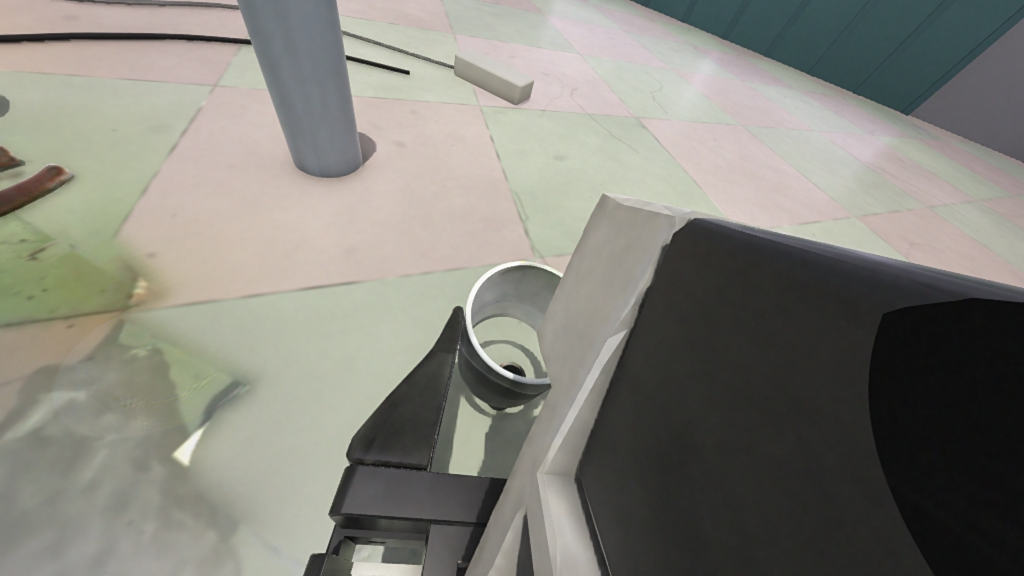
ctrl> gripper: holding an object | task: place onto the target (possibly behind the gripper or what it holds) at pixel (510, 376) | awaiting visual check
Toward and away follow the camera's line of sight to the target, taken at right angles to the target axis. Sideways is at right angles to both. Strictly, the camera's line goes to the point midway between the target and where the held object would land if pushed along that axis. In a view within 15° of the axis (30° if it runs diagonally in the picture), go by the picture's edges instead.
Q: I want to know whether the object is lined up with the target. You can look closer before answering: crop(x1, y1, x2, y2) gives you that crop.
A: crop(400, 230, 580, 410)
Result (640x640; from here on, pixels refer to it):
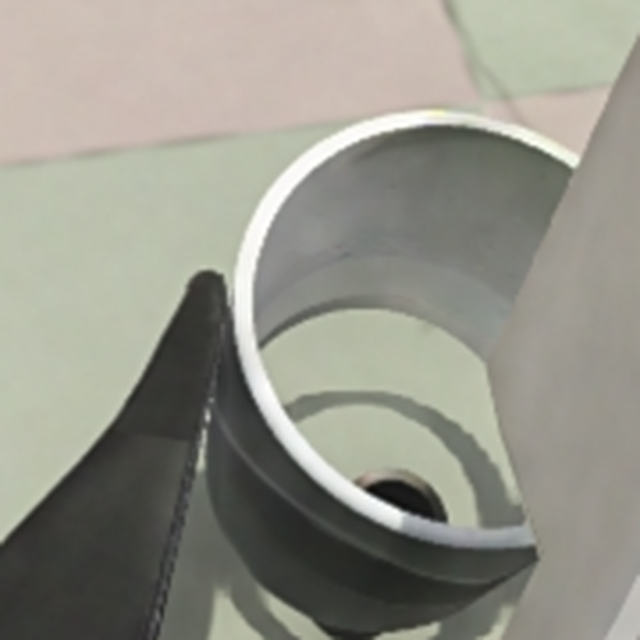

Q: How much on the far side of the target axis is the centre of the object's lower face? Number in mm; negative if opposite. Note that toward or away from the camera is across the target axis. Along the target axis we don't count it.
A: 5.5

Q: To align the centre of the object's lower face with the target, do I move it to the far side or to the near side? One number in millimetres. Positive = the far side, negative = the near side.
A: -5.5

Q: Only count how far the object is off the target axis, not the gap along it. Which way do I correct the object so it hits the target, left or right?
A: right

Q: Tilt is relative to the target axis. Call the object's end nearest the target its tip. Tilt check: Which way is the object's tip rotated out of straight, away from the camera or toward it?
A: The tip is rotated 8° away from the camera.

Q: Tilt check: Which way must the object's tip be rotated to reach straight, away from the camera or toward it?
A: The tip must be rotated 8° toward the camera.

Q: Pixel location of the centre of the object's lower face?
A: [375, 453]

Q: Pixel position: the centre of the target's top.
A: [394, 519]

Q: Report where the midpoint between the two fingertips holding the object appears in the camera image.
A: [431, 330]

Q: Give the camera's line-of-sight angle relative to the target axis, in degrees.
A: 25 deg

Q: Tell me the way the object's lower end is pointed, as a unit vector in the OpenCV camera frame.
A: [-0.21, 0.48, 0.85]

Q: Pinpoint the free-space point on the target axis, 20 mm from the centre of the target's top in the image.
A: [425, 467]

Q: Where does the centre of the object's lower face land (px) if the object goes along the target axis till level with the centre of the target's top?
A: [368, 468]

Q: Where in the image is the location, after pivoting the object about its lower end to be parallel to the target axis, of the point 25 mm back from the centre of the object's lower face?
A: [412, 379]
